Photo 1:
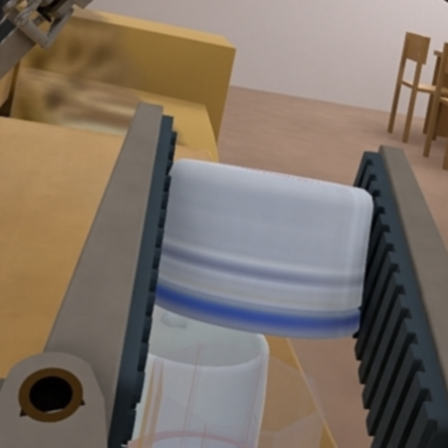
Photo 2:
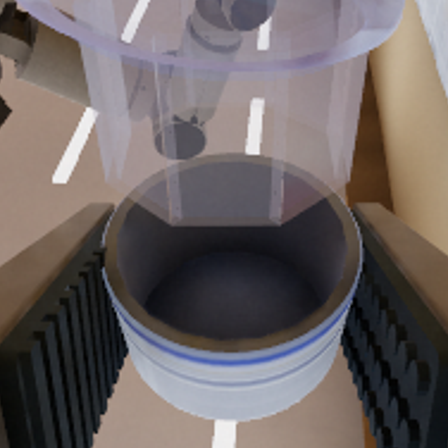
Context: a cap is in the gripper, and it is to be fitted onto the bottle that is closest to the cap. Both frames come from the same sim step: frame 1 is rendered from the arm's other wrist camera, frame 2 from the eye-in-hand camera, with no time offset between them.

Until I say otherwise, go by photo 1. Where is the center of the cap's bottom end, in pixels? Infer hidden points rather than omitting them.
(250,309)
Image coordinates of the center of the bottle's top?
(236,385)
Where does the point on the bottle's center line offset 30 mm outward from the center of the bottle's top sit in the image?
(273,195)
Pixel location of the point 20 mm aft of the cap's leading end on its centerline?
(271,179)
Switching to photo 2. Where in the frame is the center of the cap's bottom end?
(231,242)
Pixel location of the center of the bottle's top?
(229,156)
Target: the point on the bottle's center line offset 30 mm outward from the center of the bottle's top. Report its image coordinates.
(232,338)
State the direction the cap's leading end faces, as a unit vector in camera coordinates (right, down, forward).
[-0.01, -0.49, -0.87]
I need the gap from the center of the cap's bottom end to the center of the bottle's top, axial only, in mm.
12.0 mm
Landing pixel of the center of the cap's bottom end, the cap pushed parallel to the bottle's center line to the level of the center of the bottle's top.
(230,157)
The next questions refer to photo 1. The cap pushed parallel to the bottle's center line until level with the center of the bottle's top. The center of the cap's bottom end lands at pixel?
(236,385)
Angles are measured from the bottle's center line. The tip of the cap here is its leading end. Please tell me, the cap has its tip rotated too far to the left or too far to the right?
Too far to the right.
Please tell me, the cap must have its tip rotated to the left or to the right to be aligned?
To the left.
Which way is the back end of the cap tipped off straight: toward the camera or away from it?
The back end is tipped away from the camera.
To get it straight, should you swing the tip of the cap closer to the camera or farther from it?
farther
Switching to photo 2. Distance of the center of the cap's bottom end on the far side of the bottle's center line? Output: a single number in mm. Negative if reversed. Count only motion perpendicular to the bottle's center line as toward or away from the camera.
-0.2
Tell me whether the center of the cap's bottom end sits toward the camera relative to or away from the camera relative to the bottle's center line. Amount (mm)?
Toward, 0.2 mm
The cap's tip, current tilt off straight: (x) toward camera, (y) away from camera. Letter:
x
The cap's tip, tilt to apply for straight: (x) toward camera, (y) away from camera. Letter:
y
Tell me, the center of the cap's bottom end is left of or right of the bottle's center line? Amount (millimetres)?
Right, 0.1 mm
